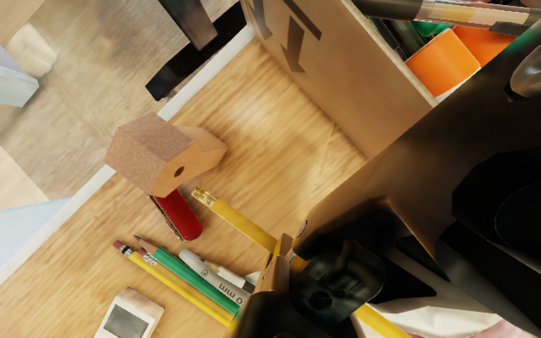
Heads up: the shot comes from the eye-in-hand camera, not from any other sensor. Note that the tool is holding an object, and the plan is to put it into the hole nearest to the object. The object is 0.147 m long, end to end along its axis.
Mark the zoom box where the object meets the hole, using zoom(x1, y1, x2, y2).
zoom(130, 140, 240, 250)
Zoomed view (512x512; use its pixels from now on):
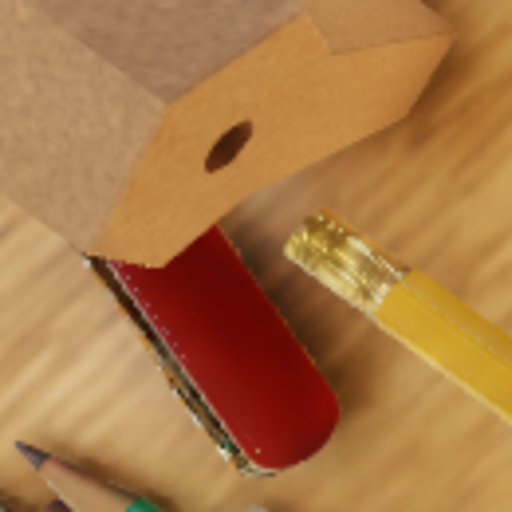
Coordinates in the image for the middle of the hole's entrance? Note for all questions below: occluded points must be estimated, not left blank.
[229, 146]
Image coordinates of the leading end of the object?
[307, 231]
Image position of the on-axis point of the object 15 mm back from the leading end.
[407, 304]
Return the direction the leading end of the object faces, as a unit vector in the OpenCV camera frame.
[-0.82, -0.55, 0.15]
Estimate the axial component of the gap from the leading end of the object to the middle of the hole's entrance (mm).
16.1
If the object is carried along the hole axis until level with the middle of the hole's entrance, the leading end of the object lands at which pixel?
[198, 151]
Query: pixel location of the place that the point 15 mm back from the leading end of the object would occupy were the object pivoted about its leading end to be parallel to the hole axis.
[410, 305]
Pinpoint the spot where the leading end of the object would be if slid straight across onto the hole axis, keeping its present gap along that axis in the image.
[332, 221]
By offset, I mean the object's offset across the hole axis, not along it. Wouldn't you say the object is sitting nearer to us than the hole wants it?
Yes
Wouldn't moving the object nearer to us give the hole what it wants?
No
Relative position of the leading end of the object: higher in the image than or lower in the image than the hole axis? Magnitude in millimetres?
2.6 mm lower
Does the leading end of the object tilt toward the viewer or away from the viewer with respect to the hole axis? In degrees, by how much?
7.9° away
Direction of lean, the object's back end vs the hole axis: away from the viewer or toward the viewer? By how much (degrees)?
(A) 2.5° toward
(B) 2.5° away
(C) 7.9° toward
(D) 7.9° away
C
